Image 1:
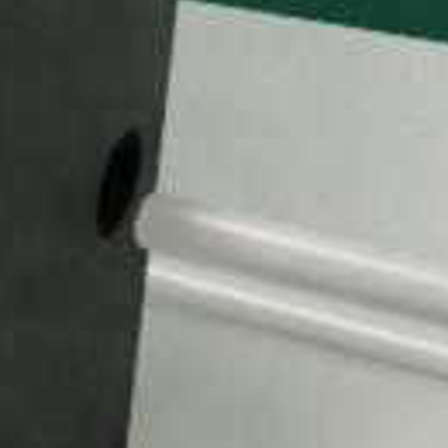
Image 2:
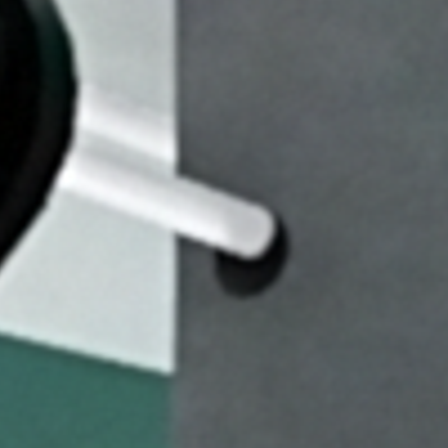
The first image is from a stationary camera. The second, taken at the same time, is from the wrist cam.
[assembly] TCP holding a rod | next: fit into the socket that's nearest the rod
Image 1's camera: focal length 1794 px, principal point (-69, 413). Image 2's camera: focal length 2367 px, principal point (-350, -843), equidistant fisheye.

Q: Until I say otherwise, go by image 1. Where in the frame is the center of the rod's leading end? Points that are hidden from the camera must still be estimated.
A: (141, 217)
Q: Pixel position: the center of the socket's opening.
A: (119, 183)
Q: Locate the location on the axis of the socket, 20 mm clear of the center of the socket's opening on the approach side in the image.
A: (358, 246)
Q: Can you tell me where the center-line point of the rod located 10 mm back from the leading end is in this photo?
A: (263, 249)
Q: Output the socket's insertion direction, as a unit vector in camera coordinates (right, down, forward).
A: [-0.89, -0.29, 0.36]
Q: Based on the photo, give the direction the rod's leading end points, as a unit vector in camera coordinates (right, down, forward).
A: [-0.92, -0.28, 0.28]
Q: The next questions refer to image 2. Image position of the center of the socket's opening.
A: (251, 254)
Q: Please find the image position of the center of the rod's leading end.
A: (257, 233)
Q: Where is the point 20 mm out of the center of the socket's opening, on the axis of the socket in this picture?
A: (121, 205)
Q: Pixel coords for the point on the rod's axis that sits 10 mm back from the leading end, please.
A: (187, 207)
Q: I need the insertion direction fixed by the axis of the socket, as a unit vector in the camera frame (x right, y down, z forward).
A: [0.75, 0.51, 0.42]
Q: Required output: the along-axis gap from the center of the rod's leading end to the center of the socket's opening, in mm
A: 3.2
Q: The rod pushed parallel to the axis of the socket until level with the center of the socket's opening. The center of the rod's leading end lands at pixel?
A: (277, 240)
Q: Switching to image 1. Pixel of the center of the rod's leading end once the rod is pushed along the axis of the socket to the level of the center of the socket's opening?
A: (103, 207)
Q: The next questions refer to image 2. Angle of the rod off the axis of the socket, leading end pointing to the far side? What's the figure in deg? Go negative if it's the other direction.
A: -5
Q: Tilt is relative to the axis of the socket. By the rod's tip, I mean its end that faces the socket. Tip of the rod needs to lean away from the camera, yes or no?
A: Yes
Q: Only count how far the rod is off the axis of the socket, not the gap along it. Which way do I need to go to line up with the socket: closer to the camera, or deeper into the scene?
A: Deeper into the scene.
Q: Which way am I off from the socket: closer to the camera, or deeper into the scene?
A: Closer to the camera.
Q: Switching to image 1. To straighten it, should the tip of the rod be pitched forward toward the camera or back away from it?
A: The tip should be pitched back away from the camera.
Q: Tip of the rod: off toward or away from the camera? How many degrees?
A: Toward, 5°
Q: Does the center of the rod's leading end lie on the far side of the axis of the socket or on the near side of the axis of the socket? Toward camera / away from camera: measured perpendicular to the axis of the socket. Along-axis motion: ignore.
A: Near side
